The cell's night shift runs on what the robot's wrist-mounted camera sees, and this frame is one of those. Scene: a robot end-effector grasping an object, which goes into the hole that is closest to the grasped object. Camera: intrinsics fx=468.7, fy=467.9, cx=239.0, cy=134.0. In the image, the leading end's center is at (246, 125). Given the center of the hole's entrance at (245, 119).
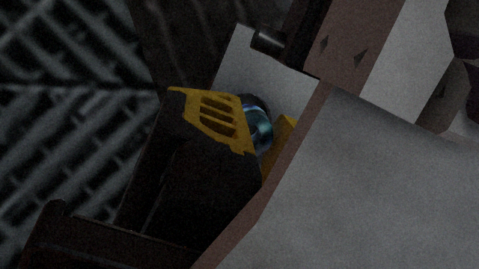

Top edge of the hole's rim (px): (245, 92)
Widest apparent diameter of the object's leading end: 46 px
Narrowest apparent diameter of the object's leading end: 43 px
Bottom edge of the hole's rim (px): (245, 146)
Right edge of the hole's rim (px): (271, 119)
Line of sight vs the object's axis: 17 degrees
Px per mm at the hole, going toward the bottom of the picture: 2.3
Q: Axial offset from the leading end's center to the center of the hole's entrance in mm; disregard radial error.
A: Can't tell exactly when looking along the axis: about 9 to 30 mm. A side view would settle it.
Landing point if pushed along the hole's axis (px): (240, 120)
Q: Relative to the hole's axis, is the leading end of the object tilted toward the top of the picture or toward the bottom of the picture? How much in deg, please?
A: Can't tell exactly from this view: probably between 31 degrees up and 0 degrees. A closer look or another angle would help.
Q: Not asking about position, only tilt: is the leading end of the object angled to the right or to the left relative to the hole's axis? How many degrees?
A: Can't tell exactly from this view: probably between 3 degrees left and 29 degrees right. A closer look or another angle would help.
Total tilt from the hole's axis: 11 degrees
